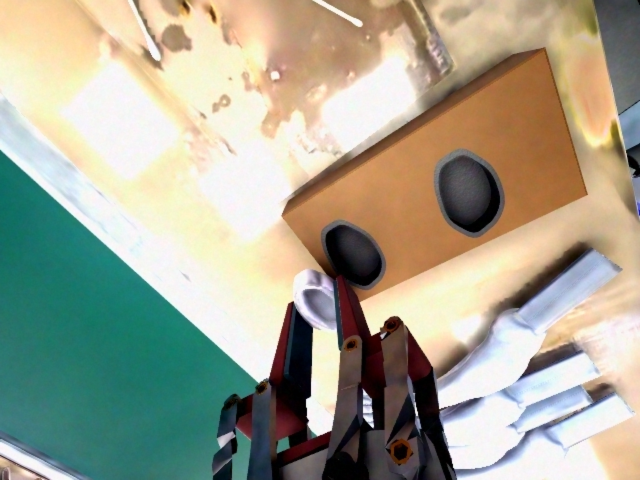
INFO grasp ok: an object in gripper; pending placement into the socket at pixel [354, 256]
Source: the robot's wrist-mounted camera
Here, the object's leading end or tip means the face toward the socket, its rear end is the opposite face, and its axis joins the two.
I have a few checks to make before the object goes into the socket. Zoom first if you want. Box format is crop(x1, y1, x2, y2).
crop(230, 180, 420, 370)
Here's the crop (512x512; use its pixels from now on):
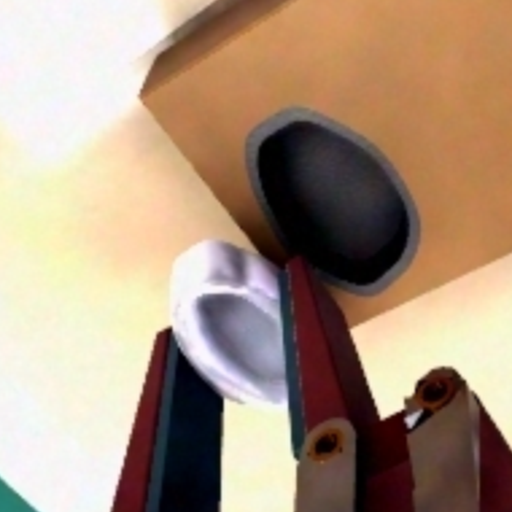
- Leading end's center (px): (245, 307)
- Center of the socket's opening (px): (335, 206)
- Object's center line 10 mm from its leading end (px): (249, 335)
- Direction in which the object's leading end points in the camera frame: [-0.09, -0.50, 0.86]
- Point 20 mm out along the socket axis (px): (339, 253)
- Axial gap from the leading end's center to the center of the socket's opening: 5.9 mm
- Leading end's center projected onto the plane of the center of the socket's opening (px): (247, 293)
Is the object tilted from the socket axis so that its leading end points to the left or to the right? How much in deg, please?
Left, 8°
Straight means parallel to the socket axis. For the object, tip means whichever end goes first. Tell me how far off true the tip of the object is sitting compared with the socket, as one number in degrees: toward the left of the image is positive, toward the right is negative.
8°
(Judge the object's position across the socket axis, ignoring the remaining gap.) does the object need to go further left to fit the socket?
no
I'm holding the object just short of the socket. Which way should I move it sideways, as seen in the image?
Right.
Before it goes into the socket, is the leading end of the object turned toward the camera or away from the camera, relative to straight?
toward
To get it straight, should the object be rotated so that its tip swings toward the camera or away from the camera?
Away from the camera
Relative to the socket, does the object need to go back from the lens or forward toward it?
Forward toward the lens, 26.6 mm.
